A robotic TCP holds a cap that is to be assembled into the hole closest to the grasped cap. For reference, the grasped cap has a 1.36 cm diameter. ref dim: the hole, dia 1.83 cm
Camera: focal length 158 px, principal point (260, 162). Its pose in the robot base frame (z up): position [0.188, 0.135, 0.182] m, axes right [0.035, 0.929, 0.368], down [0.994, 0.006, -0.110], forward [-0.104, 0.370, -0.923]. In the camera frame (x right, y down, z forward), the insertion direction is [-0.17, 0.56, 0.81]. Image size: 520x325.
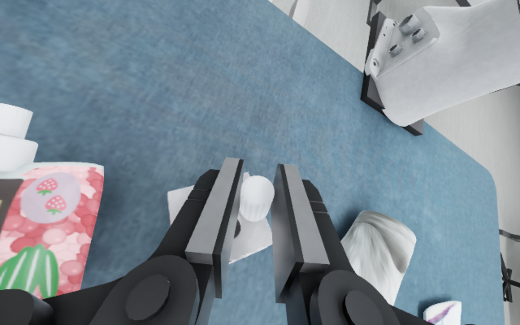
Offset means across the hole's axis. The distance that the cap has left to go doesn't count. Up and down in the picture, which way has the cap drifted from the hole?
Up
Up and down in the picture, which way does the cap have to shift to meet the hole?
Down
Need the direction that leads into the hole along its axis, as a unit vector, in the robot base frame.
[0.47, 0.14, -0.87]
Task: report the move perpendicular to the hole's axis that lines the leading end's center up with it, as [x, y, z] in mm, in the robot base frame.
[0.5, -12.9, -1.9]
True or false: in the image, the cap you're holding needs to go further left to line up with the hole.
True
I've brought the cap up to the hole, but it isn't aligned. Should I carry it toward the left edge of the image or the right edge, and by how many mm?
The left edge, 13 mm
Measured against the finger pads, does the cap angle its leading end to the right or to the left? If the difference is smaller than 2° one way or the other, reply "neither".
neither
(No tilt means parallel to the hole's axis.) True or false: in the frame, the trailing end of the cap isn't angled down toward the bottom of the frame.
True
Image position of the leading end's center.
(253, 208)
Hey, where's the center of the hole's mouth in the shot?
(226, 224)
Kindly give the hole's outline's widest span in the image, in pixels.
34
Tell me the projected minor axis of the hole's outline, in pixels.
31
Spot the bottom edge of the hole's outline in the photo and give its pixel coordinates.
(223, 242)
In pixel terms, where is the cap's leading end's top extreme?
(254, 195)
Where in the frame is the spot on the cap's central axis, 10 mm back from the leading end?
(255, 198)
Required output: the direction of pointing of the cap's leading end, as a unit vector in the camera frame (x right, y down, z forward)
[-0.11, 0.65, 0.75]
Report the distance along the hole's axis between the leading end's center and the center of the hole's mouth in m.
Unclear when looking along the axis: roughly 0.022 to 0.033 m. A look from the side would settle it.
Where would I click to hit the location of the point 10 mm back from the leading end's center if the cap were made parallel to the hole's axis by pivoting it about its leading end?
(257, 200)
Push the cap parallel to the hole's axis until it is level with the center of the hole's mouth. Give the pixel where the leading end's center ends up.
(248, 221)
